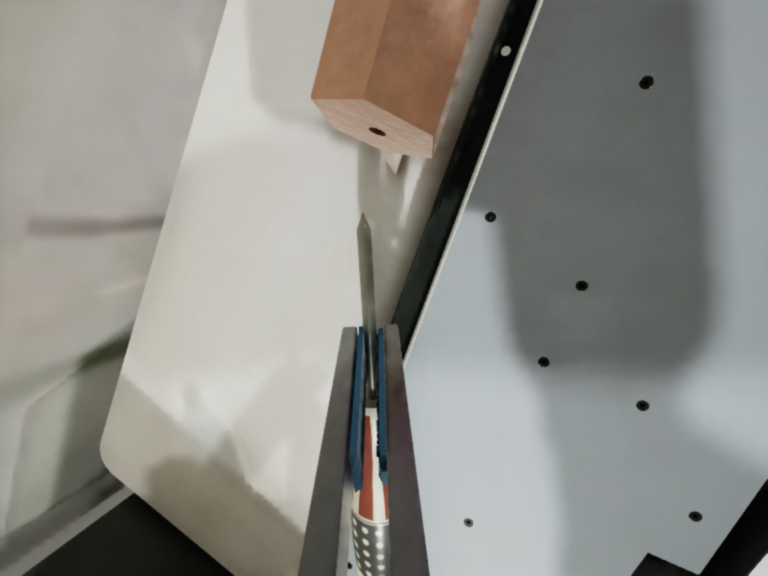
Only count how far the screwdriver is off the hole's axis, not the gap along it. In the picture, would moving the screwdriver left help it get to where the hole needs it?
Yes
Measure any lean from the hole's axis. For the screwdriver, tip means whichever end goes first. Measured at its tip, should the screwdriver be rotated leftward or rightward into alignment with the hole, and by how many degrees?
Rightward, 21°
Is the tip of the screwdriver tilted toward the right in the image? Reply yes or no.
no
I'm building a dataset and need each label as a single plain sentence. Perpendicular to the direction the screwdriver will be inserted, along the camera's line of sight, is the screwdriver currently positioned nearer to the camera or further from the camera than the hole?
It is positioned further from the camera.
